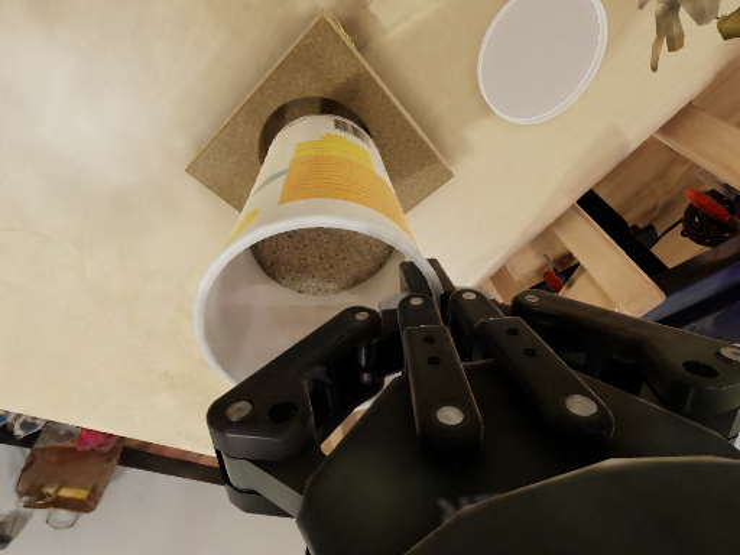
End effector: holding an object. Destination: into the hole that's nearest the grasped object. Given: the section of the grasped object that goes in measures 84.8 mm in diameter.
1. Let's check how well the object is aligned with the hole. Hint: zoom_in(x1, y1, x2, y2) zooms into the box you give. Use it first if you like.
zoom_in(110, 0, 540, 430)
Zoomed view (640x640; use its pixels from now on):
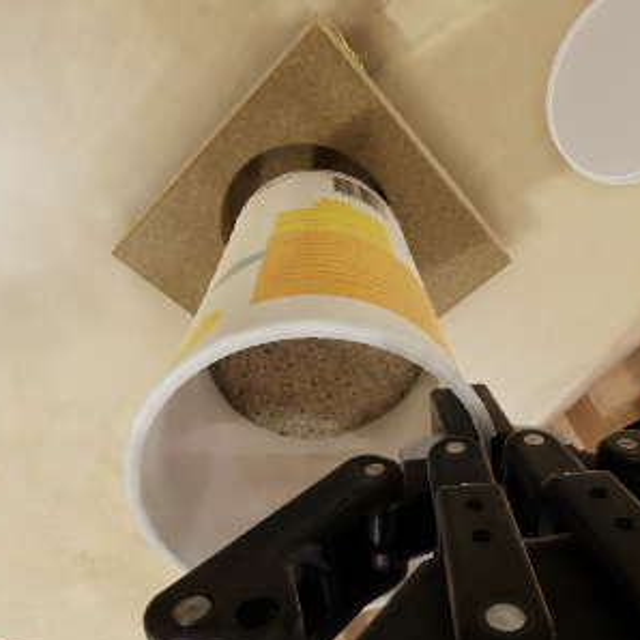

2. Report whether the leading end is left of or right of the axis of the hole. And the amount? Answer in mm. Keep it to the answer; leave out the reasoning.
6 mm right

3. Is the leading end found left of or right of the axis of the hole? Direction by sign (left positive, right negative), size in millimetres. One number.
-6

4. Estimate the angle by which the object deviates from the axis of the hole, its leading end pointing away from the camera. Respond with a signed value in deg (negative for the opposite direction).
+7.8
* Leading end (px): (320, 261)
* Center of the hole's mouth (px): (309, 234)
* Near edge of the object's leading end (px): (322, 167)
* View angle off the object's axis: 18.1°

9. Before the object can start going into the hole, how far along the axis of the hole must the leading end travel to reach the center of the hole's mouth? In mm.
Can't tell exactly from this far: about 0 to 32 mm. A closer look would settle it.
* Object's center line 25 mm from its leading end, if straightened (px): (320, 286)
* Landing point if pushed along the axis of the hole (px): (320, 236)
